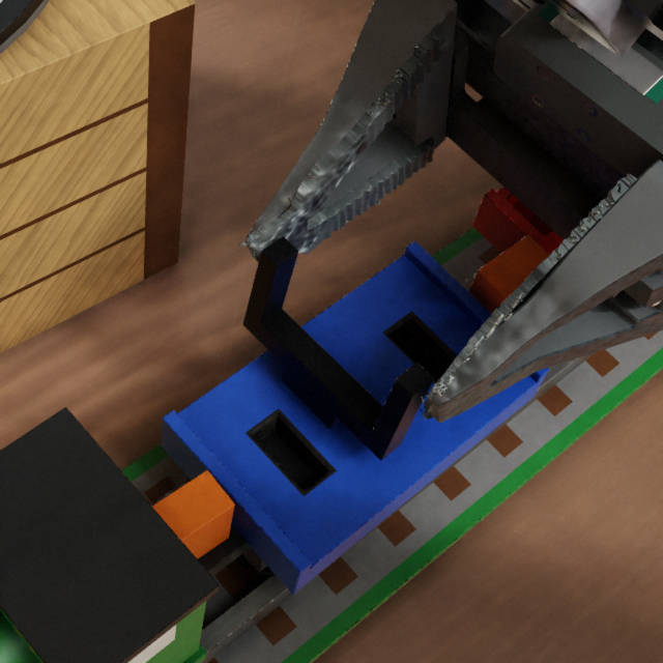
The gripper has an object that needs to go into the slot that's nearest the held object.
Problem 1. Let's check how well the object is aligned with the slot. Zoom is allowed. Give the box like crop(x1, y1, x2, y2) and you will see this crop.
crop(130, 260, 460, 590)
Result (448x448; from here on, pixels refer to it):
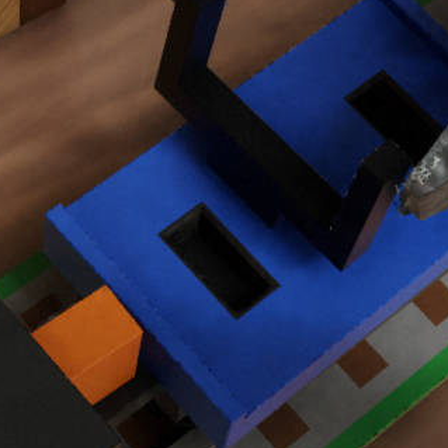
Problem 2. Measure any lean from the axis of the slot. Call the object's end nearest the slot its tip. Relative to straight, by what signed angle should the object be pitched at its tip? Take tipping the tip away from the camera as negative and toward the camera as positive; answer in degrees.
-3°
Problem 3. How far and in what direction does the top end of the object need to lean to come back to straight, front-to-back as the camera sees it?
3° toward the camera
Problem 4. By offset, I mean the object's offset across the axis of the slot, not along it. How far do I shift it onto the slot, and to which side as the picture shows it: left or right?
2.6 mm to the left
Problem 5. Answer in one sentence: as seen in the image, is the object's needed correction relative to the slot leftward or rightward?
Its needed correction is leftward.
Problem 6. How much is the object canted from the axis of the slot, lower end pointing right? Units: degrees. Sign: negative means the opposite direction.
-3
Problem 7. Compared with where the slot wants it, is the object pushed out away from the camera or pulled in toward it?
Pushed out
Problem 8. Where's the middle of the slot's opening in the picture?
[218, 259]
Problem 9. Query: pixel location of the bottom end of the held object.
[250, 190]
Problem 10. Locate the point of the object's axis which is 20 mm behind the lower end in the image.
[269, 138]
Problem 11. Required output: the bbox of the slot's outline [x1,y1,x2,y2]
[164, 208, 273, 313]
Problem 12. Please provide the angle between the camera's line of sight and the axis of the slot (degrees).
27
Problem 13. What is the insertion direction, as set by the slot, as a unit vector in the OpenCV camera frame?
[-0.14, 0.52, 0.85]
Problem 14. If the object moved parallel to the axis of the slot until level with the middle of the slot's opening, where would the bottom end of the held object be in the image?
[249, 194]
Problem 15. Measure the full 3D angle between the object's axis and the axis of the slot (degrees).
4
